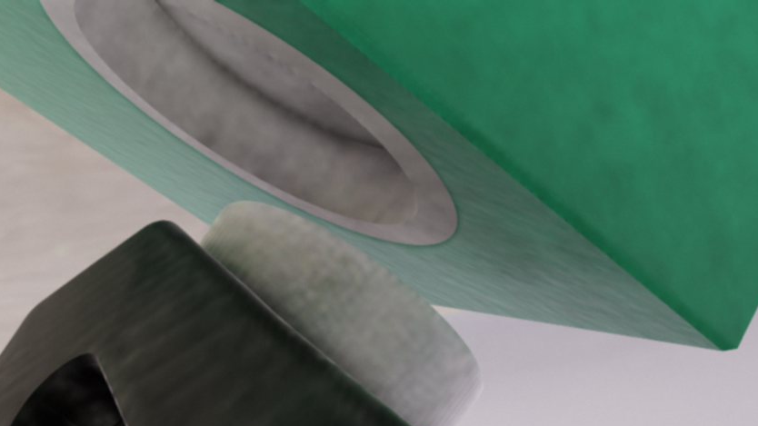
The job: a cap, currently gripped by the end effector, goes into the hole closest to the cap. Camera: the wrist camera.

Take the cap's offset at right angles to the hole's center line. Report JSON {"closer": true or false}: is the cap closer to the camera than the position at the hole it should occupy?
{"closer": false}
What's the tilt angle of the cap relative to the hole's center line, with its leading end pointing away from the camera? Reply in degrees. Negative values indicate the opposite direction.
6
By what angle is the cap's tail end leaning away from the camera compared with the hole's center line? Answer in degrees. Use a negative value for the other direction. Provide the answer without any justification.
-6
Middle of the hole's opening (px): (246, 120)
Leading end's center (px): (350, 303)
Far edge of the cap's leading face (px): (321, 326)
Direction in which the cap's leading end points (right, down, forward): [0.57, -0.79, 0.23]
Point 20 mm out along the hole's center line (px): (106, 355)
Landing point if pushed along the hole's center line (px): (387, 237)
